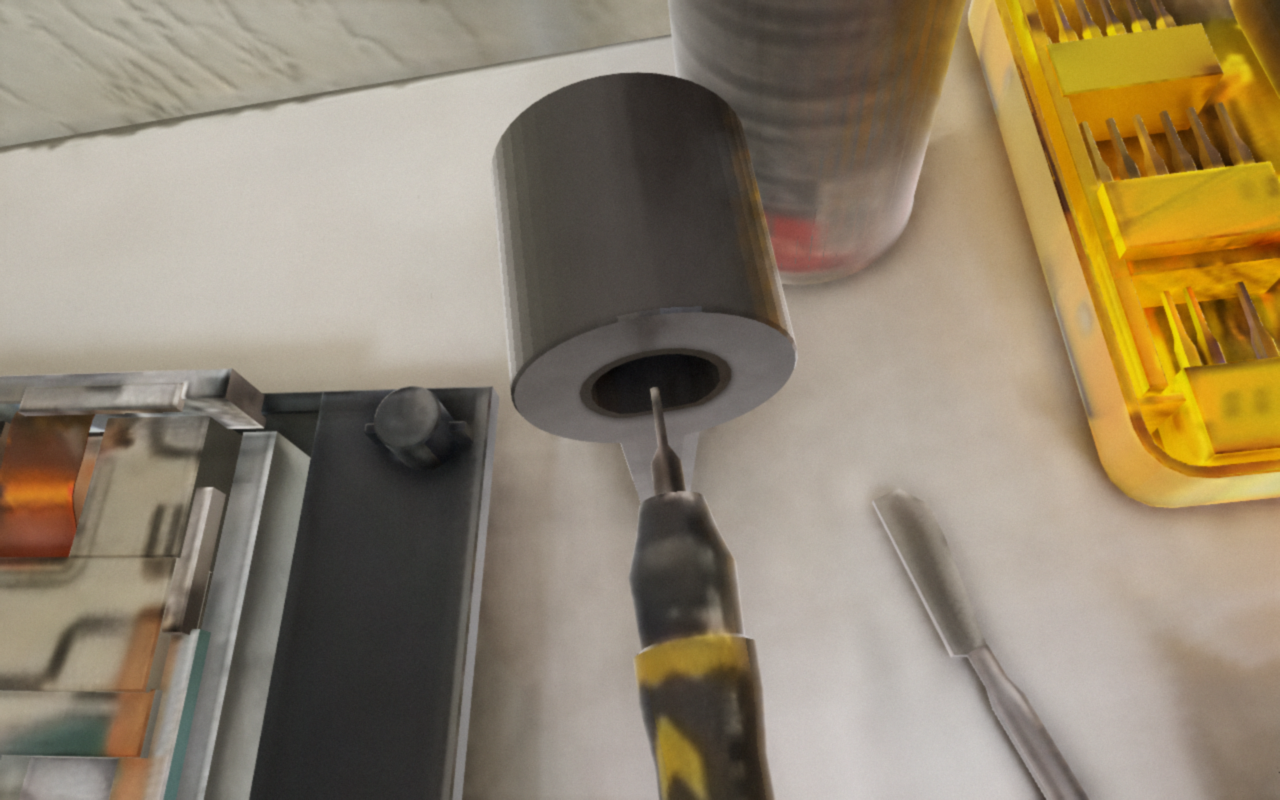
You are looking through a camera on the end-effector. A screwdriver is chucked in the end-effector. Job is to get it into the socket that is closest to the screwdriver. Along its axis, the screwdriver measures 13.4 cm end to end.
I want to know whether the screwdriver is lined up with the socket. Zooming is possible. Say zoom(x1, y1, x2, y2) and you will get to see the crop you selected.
zoom(360, 220, 910, 770)
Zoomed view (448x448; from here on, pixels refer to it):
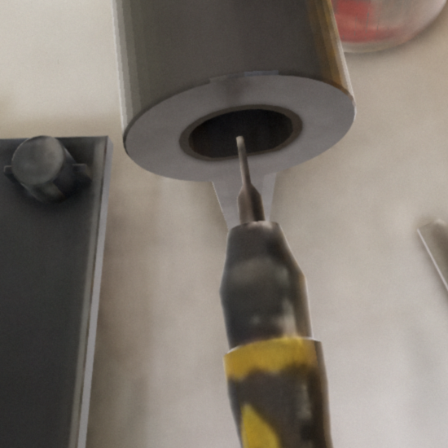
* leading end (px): [240, 137]
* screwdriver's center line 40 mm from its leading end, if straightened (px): [279, 378]
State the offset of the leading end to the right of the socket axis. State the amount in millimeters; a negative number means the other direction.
0
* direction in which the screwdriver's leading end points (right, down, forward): [-0.13, -0.90, 0.42]
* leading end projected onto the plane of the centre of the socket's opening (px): [238, 129]
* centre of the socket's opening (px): [241, 135]
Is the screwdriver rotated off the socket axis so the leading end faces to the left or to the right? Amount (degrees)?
right, 0.8°
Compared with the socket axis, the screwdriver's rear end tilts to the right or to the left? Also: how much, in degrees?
left, 0.8°
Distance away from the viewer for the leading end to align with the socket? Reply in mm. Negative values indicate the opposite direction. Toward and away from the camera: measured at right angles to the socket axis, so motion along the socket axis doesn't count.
2
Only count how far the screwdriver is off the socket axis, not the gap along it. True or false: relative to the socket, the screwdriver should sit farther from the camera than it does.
True
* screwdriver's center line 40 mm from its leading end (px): [276, 379]
